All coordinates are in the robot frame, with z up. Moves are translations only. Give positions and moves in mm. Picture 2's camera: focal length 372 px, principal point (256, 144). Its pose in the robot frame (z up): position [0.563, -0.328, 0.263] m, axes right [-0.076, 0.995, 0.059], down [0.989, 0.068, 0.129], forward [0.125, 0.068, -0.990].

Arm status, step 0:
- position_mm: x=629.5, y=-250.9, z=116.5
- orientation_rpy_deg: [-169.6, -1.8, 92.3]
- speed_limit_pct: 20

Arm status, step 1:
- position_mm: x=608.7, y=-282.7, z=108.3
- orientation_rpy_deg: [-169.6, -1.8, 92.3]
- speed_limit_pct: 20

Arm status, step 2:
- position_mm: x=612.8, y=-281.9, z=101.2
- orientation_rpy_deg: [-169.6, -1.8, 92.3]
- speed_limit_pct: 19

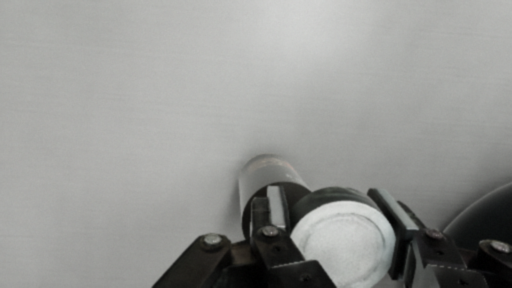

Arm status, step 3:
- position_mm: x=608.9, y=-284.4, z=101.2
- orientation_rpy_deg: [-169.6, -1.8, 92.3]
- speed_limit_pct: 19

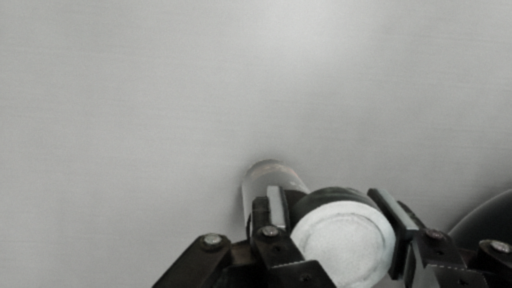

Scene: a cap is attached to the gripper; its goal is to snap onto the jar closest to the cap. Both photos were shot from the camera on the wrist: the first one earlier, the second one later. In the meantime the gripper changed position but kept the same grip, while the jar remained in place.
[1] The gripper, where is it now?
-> x=608.9, y=-284.4, z=101.2
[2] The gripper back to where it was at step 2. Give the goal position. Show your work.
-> Now at x=608.9, y=-284.4, z=101.2
Move by x=3.9, y=2.5, z=0.0
x: 608.9 + 3.9 = 612.8
y: -284.4 + 2.5 = -281.9
z: 101.2 + 0.0 = 101.2
=> x=612.8, y=-281.9, z=101.2
